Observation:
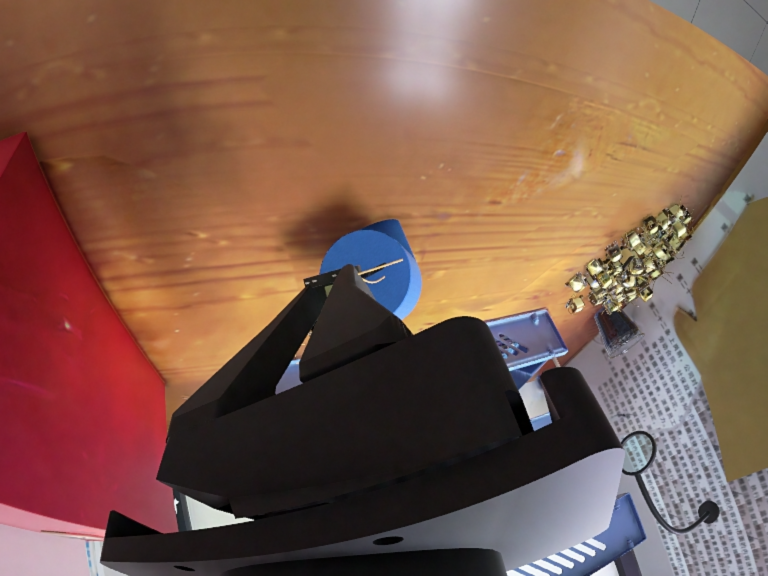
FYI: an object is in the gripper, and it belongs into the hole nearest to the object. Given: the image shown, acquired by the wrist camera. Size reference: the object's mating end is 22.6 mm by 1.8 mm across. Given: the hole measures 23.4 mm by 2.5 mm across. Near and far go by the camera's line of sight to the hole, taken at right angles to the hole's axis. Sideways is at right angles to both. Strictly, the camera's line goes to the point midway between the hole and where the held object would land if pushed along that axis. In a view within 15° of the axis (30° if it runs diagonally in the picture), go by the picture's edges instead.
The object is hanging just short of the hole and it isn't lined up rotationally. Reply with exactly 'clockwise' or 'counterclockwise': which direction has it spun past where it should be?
clockwise
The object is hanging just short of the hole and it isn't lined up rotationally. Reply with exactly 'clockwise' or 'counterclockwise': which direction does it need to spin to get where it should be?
counterclockwise
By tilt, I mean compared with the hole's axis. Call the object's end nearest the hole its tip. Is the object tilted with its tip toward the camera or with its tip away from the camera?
It's tilted 9.4° with its tip away from the camera.
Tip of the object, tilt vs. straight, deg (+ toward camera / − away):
-9.4°
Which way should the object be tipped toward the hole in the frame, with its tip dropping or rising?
dropping
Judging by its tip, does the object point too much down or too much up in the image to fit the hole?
up
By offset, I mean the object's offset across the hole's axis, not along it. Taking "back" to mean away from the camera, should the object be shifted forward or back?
back
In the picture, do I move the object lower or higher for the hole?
Move it higher in the picture.
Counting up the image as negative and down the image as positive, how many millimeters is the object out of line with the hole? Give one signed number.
+3.0 mm
